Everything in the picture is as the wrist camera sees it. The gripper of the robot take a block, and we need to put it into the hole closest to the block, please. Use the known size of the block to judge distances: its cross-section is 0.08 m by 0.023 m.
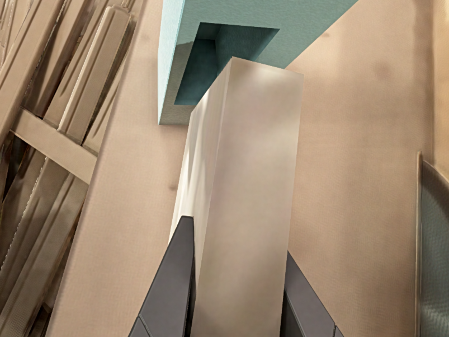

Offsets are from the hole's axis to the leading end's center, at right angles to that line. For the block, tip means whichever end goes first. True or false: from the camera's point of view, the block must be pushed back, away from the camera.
False
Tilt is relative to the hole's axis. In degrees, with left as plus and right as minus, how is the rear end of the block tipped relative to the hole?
+11°
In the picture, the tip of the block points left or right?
right
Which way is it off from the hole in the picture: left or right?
Right
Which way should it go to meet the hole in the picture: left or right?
Left
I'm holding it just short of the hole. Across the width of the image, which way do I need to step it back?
To the left.
